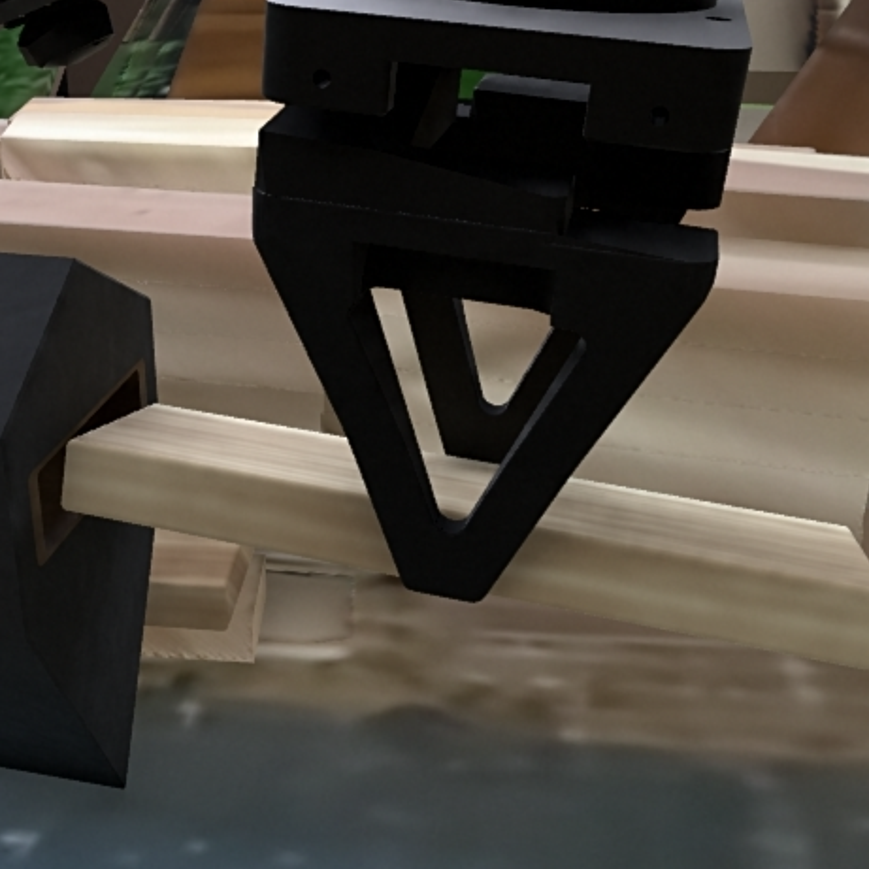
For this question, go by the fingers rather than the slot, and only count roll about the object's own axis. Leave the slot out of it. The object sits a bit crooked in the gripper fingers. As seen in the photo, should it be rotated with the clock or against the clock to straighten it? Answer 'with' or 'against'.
against

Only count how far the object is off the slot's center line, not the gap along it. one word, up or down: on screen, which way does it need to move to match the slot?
down

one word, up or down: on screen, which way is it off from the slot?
up

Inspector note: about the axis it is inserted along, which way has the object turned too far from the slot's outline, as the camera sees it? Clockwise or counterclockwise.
clockwise

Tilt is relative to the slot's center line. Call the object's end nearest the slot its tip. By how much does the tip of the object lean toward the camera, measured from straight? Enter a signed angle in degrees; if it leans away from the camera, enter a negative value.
2°

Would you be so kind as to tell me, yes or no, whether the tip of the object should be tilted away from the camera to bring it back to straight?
Yes

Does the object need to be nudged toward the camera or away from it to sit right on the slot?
Toward it

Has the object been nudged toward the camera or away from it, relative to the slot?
Away from it

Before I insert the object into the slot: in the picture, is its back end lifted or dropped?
Dropped

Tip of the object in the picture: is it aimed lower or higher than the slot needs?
higher
